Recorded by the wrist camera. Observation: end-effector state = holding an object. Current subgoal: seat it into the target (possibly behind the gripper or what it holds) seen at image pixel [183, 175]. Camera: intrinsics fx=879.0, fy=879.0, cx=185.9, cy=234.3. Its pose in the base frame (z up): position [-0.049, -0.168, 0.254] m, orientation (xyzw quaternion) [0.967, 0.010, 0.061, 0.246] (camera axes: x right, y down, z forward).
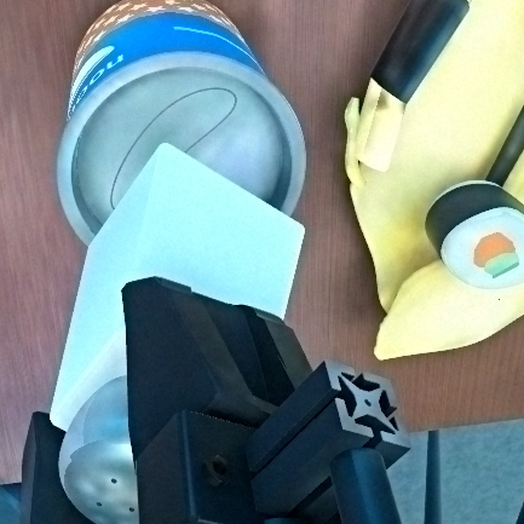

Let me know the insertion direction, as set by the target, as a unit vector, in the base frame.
[0.00, 0.00, -1.00]

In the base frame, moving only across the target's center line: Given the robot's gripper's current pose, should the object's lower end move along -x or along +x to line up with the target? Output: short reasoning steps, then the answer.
Move right ≈ 1.0 mm, along [0.96, 0.27, 0.00]
Move farther from the camera ≈ 4.2 mm, along [0.27, -0.96, 0.00]
x: 1.0 × 0.96 + 4.2 × 0.27 = 2.1 mm
Answer: +x

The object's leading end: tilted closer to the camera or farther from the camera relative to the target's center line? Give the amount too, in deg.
3° closer

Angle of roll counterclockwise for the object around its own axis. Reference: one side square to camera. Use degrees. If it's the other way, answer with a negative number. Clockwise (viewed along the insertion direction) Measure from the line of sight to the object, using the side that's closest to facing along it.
-21

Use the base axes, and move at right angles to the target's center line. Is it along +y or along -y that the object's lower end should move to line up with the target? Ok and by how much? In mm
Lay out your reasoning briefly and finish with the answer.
Move right ≈ 1.0 mm, along [0.96, 0.27, 0.00]
Move farther from the camera ≈ 4.2 mm, along [0.27, -0.96, 0.00]
y: 1.0 × 0.27 + 4.2 × -0.96 = -3.8 mm
Answer: 3.8 mm -y

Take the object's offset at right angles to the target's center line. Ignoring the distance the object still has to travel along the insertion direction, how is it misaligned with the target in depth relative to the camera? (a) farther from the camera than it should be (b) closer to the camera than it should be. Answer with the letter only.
b

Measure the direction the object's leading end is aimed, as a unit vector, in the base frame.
[0.25, 0.12, -0.96]

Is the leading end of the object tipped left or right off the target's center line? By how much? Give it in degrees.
16° right

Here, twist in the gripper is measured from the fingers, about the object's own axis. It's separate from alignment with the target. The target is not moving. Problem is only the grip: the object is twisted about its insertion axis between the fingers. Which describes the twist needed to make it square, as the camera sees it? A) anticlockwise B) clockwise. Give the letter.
A

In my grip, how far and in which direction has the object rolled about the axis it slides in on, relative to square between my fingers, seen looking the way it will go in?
2° clockwise
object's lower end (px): (194, 236)
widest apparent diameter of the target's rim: 221 px
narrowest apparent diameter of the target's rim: 199 px
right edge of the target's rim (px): (290, 147)
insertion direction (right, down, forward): [-0.11, -0.48, 0.87]
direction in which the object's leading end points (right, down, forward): [0.14, -0.56, 0.81]
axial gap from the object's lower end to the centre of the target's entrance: 40.7 mm
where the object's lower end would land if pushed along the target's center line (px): (175, 162)
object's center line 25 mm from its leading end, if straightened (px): (209, 297)
